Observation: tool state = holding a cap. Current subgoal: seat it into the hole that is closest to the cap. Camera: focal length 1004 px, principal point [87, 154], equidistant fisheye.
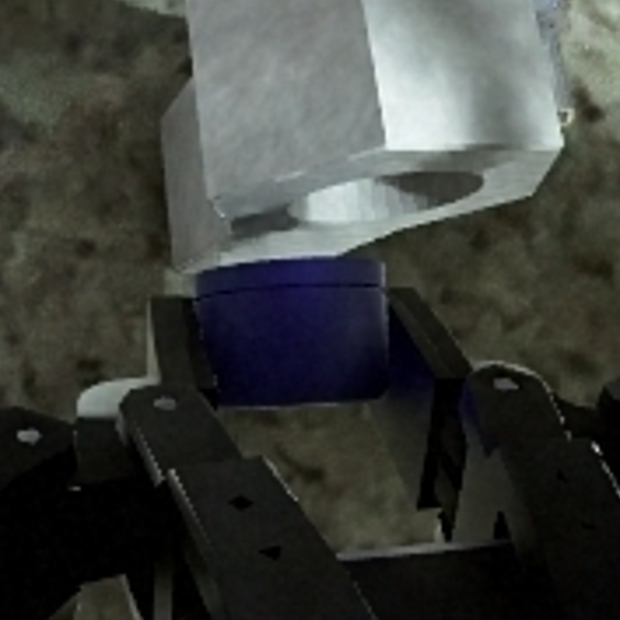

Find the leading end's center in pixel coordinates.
[288, 272]

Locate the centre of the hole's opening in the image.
[386, 198]

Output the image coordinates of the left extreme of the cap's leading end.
[193, 279]

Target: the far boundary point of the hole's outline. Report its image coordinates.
[384, 218]

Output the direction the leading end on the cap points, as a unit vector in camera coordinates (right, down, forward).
[-0.02, -0.96, 0.26]

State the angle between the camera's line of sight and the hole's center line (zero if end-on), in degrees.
78°

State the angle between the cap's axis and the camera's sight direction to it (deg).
82°

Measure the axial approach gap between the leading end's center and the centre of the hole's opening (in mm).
10.3 mm

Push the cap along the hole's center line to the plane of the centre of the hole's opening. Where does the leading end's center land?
[281, 211]

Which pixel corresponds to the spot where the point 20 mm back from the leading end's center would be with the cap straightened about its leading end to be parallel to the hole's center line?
[300, 394]

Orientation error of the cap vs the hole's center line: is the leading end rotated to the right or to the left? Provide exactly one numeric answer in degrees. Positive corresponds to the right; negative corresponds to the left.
+3

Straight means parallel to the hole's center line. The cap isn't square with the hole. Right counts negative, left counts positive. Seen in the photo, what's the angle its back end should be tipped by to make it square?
-3°

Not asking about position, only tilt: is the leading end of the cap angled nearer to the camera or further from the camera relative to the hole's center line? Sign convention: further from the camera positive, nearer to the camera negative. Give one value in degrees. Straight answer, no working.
-1

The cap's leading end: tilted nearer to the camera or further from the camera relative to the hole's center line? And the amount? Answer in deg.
nearer, 1°

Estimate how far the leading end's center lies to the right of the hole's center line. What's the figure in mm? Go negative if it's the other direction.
-17.8

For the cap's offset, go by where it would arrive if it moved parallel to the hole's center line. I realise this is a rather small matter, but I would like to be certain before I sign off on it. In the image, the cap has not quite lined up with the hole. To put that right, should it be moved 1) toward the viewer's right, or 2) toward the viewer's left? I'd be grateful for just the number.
1
